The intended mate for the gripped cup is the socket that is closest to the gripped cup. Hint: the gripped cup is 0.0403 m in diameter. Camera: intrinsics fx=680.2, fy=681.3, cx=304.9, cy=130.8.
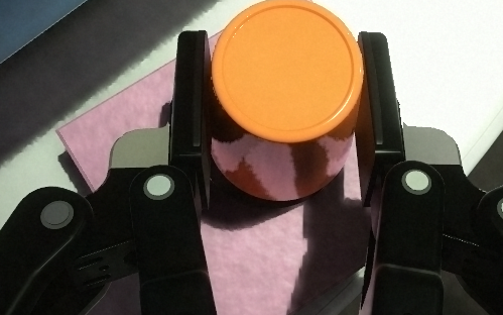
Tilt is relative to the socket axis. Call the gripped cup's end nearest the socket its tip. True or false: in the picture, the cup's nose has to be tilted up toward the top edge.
True
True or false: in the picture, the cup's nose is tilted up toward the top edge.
False
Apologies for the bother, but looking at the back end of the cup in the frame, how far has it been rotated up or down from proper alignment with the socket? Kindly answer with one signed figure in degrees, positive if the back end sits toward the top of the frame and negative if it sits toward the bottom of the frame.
+4.4°
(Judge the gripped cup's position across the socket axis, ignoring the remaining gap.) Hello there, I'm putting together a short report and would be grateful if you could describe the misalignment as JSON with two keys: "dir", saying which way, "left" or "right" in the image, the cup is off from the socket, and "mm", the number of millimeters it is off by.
{"dir": "right", "mm": 2}
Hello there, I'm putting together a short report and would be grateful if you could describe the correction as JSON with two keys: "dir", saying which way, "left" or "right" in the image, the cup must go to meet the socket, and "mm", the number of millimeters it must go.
{"dir": "left", "mm": 2}
